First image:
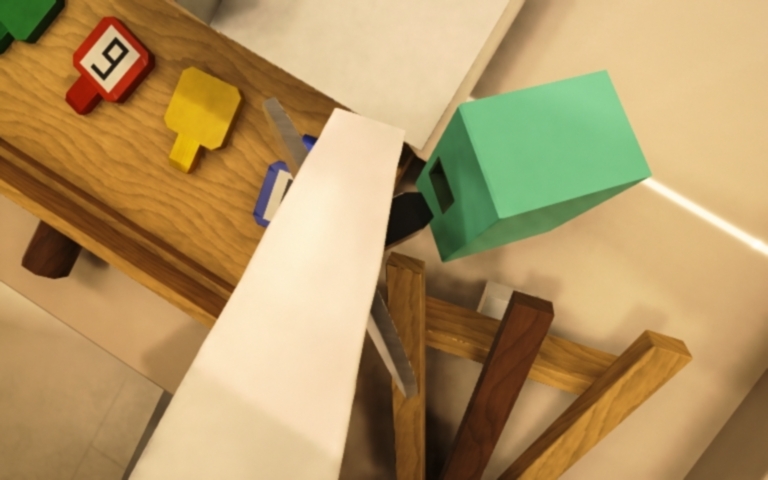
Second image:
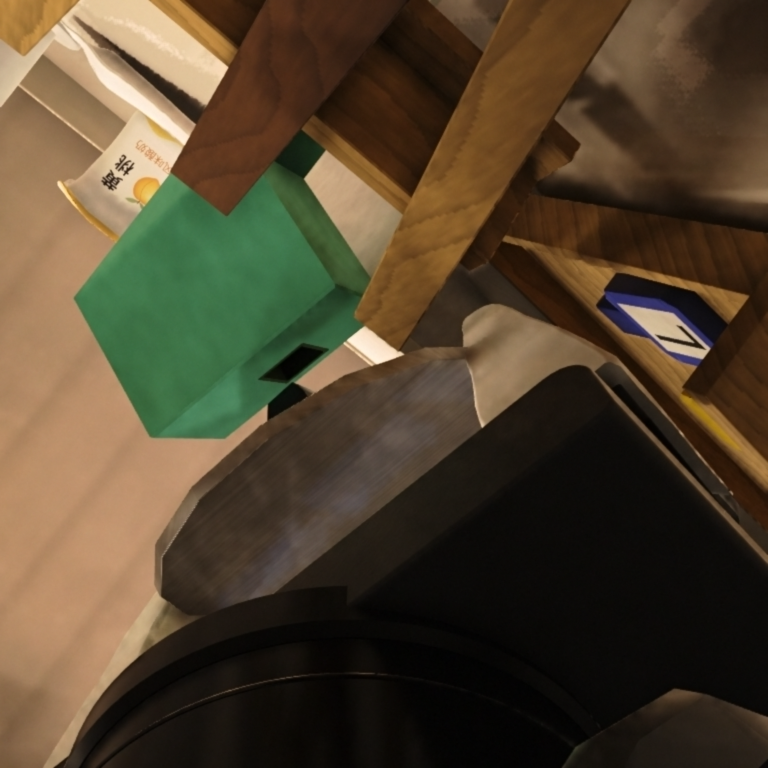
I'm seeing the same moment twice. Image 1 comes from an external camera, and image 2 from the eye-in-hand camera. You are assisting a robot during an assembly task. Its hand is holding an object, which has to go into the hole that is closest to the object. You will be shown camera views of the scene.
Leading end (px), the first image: [425, 207]
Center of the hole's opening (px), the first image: [440, 186]
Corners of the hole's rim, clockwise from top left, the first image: [439, 160], [452, 198], [442, 210], [430, 175]
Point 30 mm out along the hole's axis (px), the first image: [330, 215]
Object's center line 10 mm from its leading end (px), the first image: [390, 224]
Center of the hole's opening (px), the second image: [294, 364]
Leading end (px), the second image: [288, 396]
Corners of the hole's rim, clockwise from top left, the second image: [263, 377], [301, 346], [324, 351], [288, 380]
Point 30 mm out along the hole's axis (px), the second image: [369, 484]
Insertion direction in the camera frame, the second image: [-0.52, -0.81, 0.28]
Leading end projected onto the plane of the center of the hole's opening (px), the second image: [272, 370]
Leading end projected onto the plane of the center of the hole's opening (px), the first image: [449, 200]
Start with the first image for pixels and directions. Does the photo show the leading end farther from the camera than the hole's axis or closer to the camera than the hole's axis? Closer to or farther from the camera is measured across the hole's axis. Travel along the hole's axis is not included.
Closer
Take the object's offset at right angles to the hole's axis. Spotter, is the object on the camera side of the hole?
Yes
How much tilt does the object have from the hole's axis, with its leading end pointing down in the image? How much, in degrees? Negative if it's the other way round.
-11
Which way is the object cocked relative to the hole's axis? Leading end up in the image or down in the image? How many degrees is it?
11° up
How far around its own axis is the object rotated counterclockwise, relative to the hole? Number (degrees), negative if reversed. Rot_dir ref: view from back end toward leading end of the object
-2
